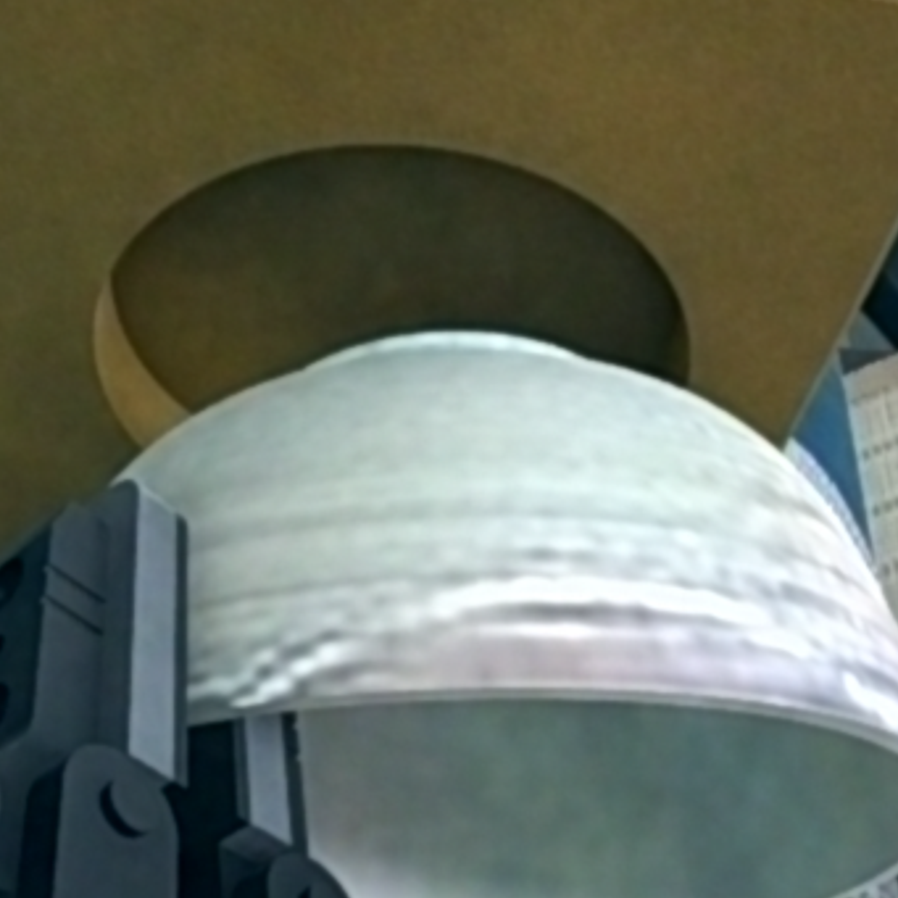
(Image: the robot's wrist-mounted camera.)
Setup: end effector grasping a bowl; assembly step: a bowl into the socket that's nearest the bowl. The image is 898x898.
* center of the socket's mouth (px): (390, 374)
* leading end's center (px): (446, 436)
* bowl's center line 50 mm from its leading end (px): (453, 790)
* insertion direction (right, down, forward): [0.10, -0.69, 0.72]
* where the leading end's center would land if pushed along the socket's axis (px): (448, 369)

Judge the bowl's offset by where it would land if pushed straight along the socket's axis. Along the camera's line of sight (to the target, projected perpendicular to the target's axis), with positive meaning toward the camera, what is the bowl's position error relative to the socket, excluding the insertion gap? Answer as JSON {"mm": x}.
{"mm": 1.5}

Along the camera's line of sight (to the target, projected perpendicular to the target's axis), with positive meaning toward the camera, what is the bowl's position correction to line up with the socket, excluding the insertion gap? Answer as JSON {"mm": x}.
{"mm": -1.5}

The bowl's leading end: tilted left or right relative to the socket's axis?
left

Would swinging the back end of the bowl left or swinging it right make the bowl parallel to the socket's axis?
left

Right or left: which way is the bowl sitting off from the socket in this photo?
right

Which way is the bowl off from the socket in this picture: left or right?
right

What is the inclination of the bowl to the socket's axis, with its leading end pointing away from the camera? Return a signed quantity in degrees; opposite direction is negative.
-9.0

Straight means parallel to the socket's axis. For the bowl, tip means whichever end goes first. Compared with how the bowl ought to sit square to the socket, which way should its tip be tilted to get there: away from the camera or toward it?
Away from the camera
